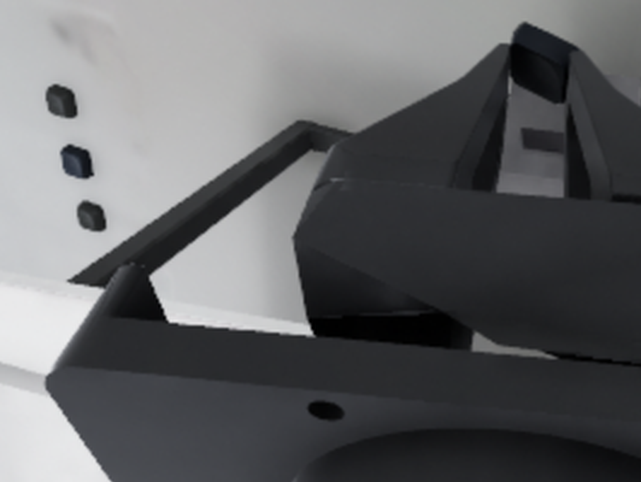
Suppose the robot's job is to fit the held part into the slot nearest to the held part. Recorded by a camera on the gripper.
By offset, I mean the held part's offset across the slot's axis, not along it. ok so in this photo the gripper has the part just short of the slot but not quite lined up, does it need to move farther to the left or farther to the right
farther to the right

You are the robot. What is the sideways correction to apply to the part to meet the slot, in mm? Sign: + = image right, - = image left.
+1.8 mm

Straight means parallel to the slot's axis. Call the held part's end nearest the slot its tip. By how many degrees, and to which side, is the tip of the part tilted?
5° to the left

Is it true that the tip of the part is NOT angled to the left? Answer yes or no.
no

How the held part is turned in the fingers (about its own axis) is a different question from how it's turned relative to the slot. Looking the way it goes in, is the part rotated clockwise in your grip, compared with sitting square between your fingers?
Yes

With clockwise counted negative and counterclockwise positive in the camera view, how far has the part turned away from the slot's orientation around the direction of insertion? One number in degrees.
-23°

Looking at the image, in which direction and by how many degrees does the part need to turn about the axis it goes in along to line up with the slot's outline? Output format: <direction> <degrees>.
counterclockwise 23

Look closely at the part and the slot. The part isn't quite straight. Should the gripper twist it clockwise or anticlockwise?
anticlockwise

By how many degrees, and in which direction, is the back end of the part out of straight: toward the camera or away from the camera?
4°, away from the camera

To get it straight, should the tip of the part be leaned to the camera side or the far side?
Lean it 4° to the far side.
